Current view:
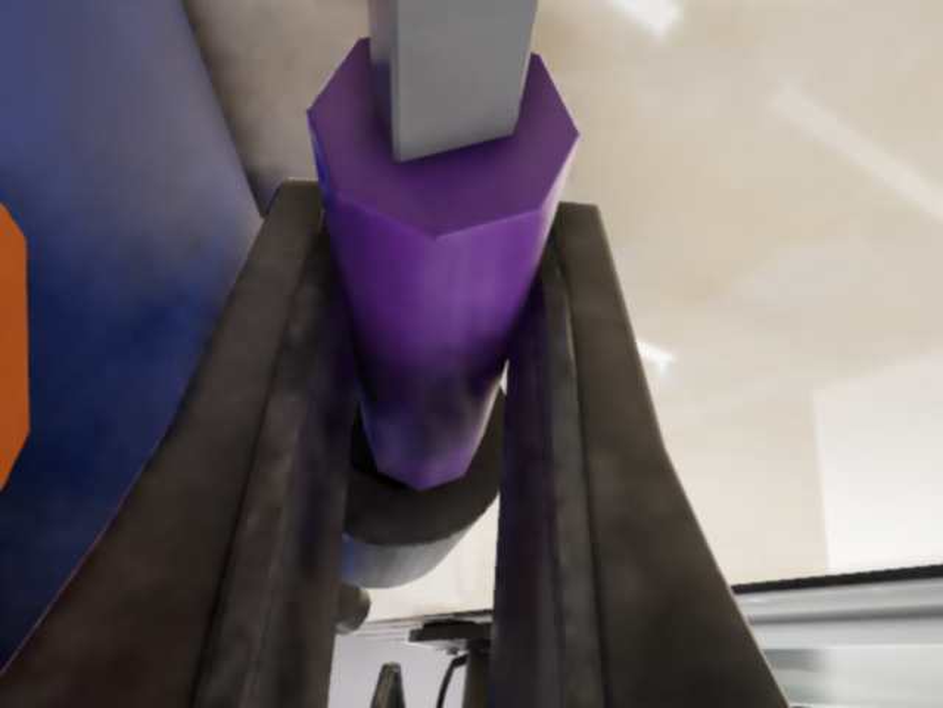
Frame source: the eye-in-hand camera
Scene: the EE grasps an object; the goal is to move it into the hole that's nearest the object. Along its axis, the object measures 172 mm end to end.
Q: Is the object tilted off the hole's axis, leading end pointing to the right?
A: Yes
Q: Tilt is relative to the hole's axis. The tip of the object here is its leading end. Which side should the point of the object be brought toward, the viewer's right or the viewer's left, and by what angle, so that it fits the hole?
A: The viewer's left, 5°
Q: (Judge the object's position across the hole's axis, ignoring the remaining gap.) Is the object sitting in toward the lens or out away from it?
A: in
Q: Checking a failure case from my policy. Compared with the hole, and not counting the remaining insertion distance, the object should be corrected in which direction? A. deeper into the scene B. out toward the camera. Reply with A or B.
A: A
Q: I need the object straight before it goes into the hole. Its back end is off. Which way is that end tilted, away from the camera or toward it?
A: Toward the camera.
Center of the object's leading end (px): [423, 432]
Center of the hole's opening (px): [401, 427]
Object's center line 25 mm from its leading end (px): [428, 359]
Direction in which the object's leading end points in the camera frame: [-0.08, 0.38, 0.92]
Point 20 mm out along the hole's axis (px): [419, 368]
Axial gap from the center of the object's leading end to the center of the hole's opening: 4.3 mm
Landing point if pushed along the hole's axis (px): [419, 443]
